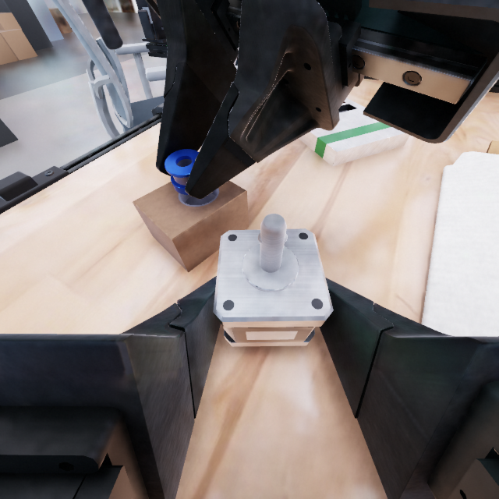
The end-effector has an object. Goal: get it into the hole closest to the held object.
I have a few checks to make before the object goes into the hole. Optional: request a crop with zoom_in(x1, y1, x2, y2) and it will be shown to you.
zoom_in(140, 160, 240, 260)
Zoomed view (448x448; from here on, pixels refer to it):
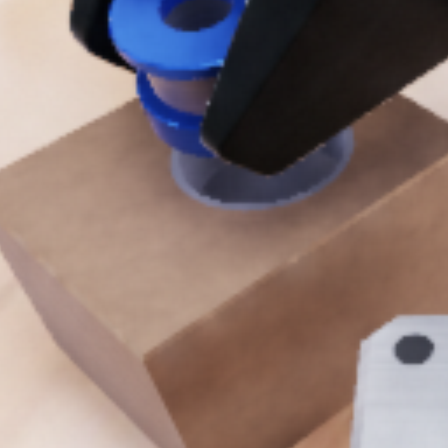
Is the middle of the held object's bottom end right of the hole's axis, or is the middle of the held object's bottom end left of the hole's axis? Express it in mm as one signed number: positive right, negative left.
-2.6
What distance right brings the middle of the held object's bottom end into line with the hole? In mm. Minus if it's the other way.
2.6
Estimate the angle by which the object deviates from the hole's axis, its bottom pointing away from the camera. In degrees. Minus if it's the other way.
8
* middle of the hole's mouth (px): (262, 148)
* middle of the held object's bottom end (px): (228, 100)
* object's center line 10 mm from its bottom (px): (205, 35)
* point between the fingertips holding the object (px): (171, 116)
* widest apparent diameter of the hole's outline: 169 px
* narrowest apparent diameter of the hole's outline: 103 px
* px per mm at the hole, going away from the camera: 4.6
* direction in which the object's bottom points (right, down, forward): [0.02, 0.49, 0.87]
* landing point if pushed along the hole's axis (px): (243, 152)
